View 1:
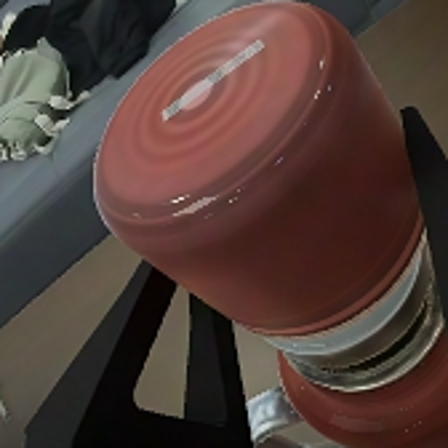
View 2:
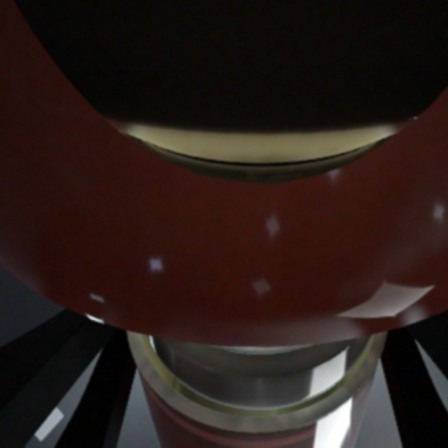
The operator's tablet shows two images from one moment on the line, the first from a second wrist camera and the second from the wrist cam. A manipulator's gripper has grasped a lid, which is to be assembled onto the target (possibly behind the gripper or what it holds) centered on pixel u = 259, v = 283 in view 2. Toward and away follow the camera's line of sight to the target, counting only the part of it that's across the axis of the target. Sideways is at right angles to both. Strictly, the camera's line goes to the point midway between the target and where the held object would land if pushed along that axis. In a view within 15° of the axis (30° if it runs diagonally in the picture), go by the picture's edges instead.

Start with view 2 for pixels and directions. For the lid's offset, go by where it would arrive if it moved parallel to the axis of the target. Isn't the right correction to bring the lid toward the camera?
Yes

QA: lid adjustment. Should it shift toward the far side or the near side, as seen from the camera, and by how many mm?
Near side, 6.3 mm

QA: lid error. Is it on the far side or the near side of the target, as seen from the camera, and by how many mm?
Far side, 6.3 mm

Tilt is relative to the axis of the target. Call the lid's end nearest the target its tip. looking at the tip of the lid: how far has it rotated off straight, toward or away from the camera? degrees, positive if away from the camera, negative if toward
+4°

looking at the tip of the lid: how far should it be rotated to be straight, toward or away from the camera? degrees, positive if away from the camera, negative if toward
-4°
